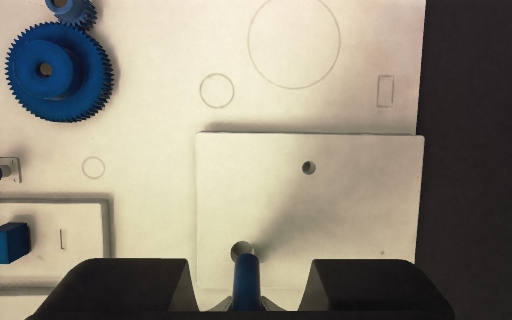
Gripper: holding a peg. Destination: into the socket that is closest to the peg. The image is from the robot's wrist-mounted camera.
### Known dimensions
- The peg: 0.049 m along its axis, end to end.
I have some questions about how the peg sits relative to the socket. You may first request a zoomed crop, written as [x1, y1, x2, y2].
[190, 200, 310, 320]
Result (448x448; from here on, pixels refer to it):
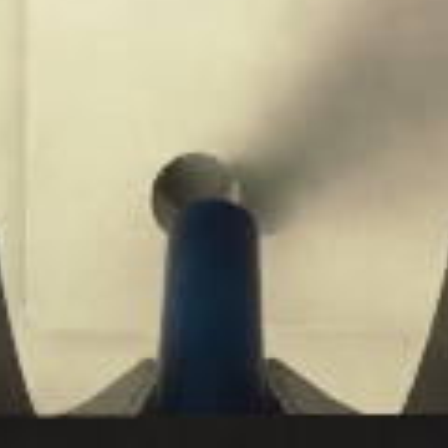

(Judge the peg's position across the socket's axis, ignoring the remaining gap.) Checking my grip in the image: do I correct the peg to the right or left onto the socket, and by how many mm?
Left, 4 mm

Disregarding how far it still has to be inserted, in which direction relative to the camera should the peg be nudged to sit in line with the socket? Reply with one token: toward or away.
toward

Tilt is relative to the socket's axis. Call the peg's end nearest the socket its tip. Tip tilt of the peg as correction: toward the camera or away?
As correction, the tip should be tilted 14° away from the camera.

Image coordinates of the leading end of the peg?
[213, 233]

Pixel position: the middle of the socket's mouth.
[193, 198]

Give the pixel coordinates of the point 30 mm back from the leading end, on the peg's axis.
[210, 376]

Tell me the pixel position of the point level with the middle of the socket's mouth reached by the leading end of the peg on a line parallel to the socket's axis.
[213, 219]

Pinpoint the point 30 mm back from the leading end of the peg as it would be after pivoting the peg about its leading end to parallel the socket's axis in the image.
[213, 334]
